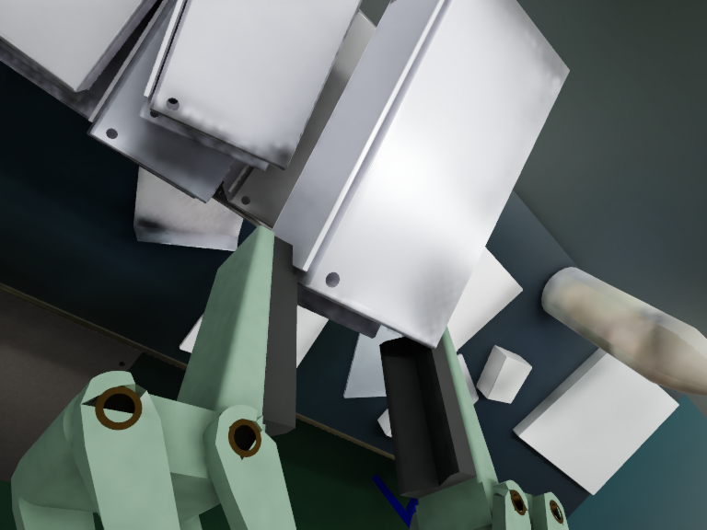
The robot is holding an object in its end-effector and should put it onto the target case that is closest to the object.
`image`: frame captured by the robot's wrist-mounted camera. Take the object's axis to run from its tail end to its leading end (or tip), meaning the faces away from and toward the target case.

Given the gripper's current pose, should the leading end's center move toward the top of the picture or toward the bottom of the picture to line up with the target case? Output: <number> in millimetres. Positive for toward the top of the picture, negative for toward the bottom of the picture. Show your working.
Leading end at [388, 168], target case at [332, 141]
Gap along the axis ≈ 61.9 mm
Pushed straight on, it lands at [332, 140]
Its miss has a component of 0.6 px toward the top of the picture
Scale that way ≈ 2.22 px/mm
Offset = 0.6 / 2.22 = 0.3 mm
=> -0.3

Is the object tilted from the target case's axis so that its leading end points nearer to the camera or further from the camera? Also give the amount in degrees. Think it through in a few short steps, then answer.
Leading end at [388, 168]
30 mm back along its center line: [447, 168]
If it were straight, that would be at [431, 189]
The difference has a component of 5.5 px further from the camera
At about 2.93 px/mm, that's 5.5 / 2.93 = 1.9 mm
Its tail end leans asin(1.9 / 30) = 4° that way, so its leading end points nearer to the camera
=> 4° nearer

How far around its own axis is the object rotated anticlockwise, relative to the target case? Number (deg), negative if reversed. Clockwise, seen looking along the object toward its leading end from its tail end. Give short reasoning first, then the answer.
Across its leading end, its midline runs from [315, 312] to [457, 29]
Matched to the target case, that would run from [308, 309] to [462, 35]
So it's rolled about 3° anticlockwise
=> +3

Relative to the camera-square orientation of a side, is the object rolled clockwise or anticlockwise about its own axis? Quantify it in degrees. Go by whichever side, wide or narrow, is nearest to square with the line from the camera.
31° clockwise
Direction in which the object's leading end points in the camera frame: [-0.49, -0.19, 0.85]
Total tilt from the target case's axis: 14°
